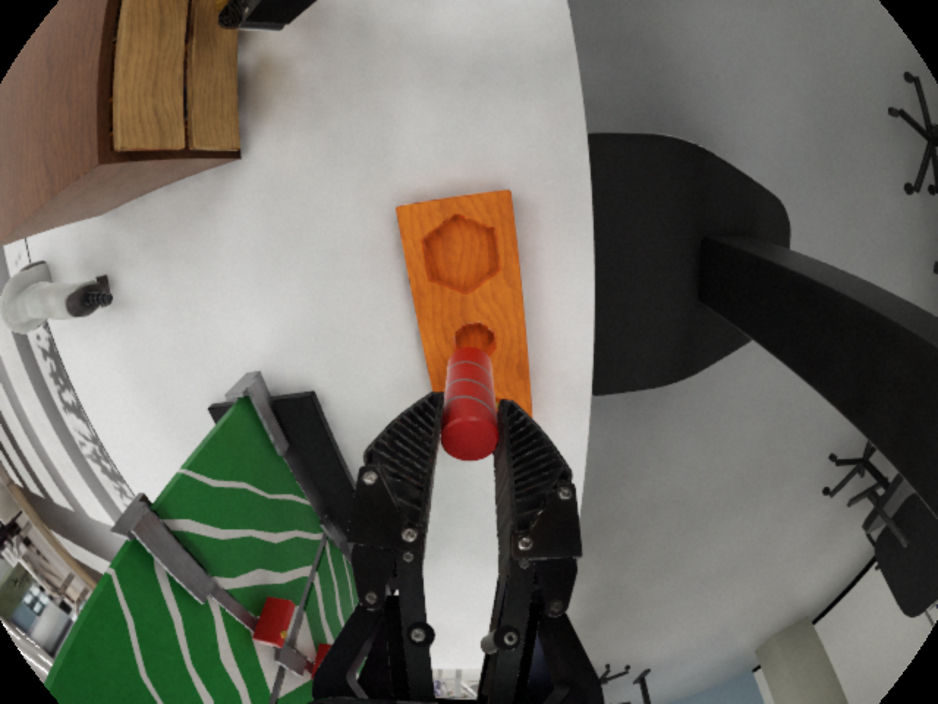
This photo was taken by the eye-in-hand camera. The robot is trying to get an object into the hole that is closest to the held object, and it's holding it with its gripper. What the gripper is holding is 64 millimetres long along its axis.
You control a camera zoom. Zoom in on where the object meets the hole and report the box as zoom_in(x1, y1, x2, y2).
zoom_in(360, 290, 550, 480)
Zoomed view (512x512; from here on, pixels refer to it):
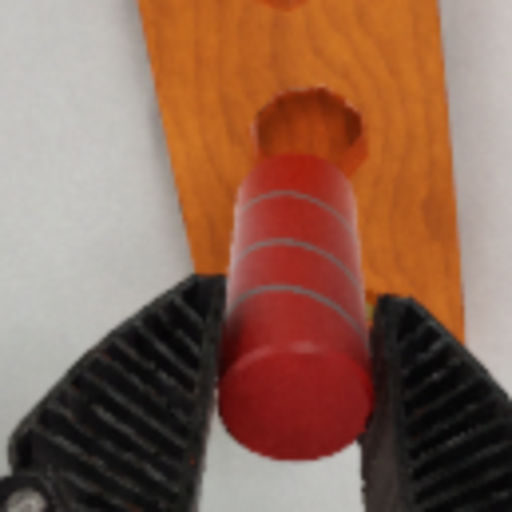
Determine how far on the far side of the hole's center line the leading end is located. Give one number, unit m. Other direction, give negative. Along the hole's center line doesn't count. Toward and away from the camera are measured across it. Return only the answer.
0.0000
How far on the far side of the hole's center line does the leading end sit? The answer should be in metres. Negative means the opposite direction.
0.0000
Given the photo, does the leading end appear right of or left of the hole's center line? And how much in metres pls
0.0029 m left
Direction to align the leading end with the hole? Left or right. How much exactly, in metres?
0.0029 m right
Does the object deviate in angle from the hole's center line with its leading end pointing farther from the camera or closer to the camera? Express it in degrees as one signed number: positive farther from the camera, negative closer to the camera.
-1
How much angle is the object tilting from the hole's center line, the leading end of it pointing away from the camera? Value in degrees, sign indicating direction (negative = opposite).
-1
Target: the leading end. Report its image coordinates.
x=295, y=203
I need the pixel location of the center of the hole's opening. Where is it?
x=309, y=142
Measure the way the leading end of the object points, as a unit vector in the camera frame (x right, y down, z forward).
[0.00, -0.45, 0.89]
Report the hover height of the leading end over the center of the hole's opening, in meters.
0.0306
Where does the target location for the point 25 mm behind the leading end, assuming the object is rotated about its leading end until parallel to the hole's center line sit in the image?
x=294, y=266
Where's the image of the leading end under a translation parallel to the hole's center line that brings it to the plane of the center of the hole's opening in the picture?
x=296, y=142
